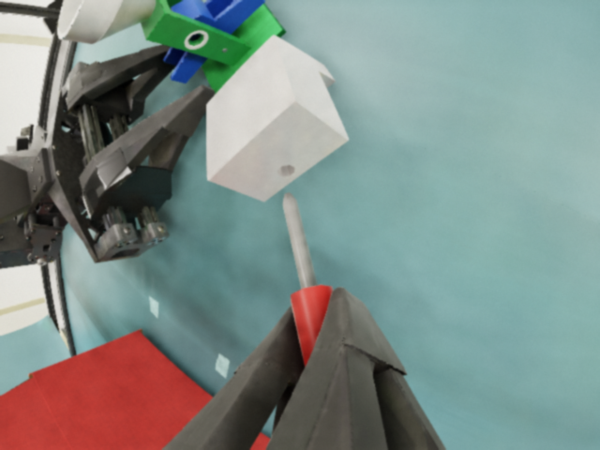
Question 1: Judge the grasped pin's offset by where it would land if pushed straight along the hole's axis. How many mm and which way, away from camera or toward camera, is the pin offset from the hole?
4 mm away from the camera.

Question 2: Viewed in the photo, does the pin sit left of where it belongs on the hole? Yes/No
Yes

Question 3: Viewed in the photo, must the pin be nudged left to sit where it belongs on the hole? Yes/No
No
